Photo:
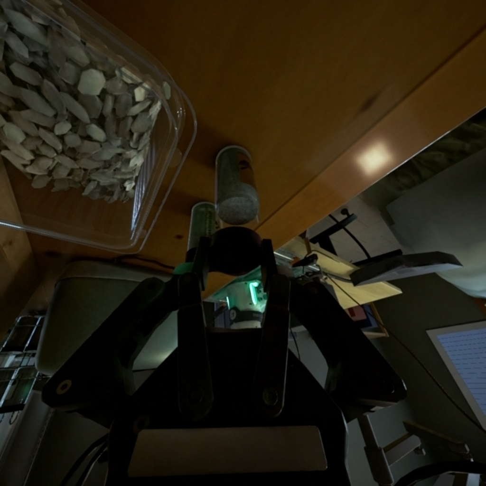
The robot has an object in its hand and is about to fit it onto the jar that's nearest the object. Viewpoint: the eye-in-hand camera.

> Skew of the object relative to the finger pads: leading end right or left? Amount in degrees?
left, 3°
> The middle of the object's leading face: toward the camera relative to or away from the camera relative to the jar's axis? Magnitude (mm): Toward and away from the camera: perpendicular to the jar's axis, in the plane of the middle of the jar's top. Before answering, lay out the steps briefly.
Leading end at (235, 246), jar at (237, 212)
Gap along the axis ≈ 37.1 mm
Pushed straight on, it lands at (233, 212)
Its miss has a component of 0.1 px toward the camera
Scale that way ≈ 0.77 px/mm
Offset = 0.1 / 0.77 = 0.1 mm
So: toward, 0.1 mm
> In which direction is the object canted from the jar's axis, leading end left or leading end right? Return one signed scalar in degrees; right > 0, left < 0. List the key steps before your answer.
Leading end at (235, 246)
10 mm back along its center line: (235, 255)
If it were straight, that would be at (235, 256)
The difference has a component of 0.1 px left
At about 1.3 px/mm, that's 0.1 / 1.3 = 0.1 mm
Its rear end leans asin(0.1 / 10) = 1° that way, so its leading end points right
So: +1
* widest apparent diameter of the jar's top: 39 px
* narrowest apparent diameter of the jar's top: 28 px
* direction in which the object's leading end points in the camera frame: [-0.06, -0.76, 0.65]
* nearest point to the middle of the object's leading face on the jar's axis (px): (240, 245)
